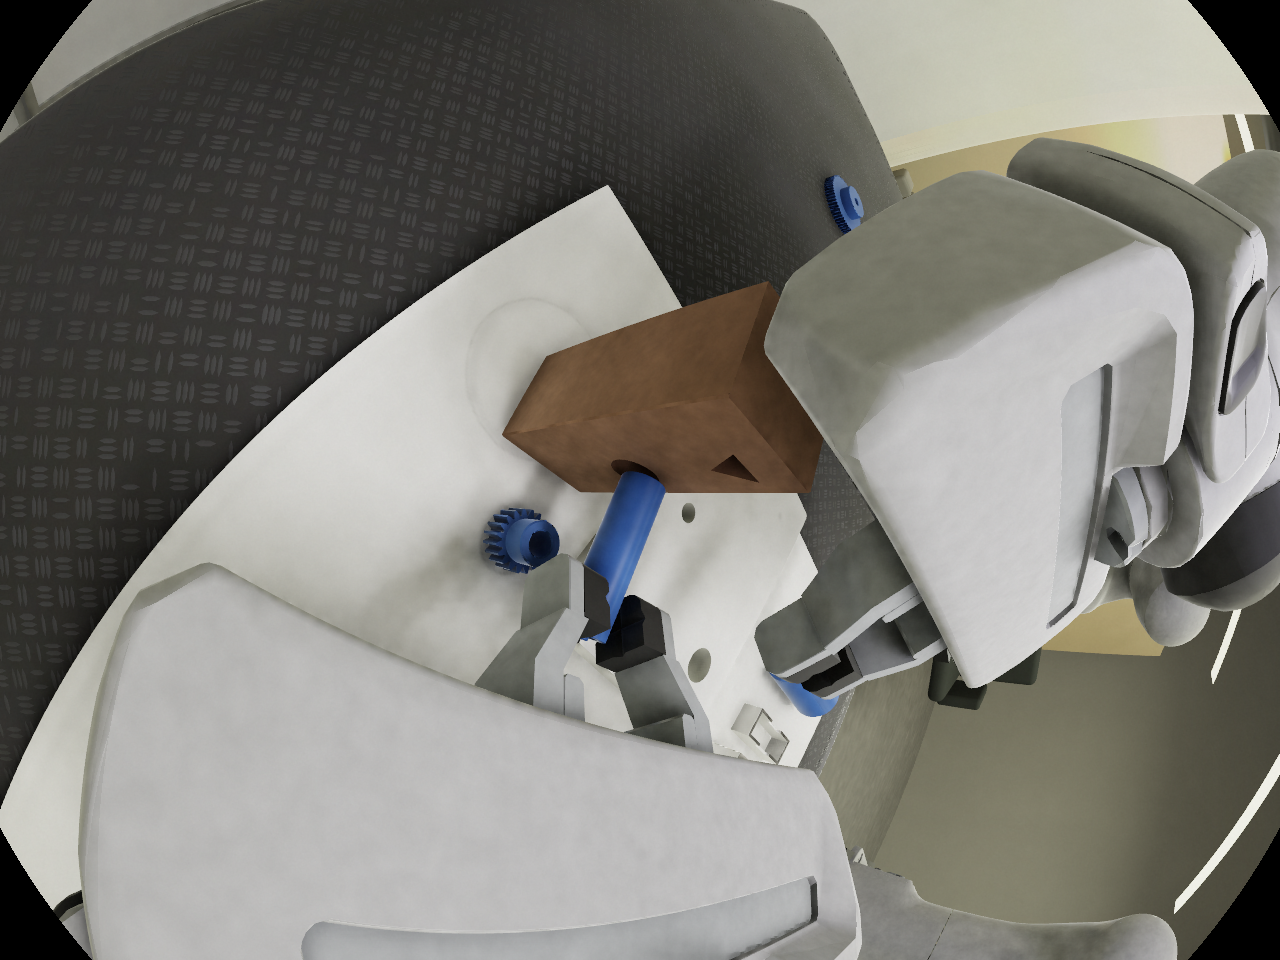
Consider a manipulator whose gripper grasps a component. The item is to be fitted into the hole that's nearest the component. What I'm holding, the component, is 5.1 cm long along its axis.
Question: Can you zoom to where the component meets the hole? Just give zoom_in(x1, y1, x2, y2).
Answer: zoom_in(570, 410, 770, 610)
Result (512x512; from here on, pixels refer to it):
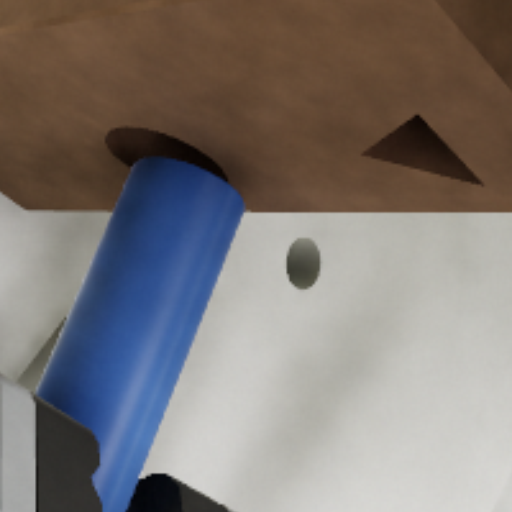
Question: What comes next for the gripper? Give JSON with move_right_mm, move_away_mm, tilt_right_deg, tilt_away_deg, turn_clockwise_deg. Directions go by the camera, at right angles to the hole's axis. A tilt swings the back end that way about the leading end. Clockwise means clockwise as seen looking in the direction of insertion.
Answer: {"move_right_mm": -3.7, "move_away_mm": 1.1, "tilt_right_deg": 0, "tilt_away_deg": 1, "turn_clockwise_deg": 0}
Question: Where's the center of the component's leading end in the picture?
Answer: (190, 183)
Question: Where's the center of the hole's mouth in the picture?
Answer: (166, 161)
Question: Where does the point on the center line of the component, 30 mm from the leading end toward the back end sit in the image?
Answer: (96, 412)
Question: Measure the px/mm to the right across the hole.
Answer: 8.2
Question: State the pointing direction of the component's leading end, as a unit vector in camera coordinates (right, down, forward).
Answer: [0.36, -0.86, 0.37]
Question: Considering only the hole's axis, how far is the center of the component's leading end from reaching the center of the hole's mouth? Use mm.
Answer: 1.8 mm
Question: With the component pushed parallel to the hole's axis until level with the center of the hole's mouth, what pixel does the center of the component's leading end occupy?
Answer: (195, 170)
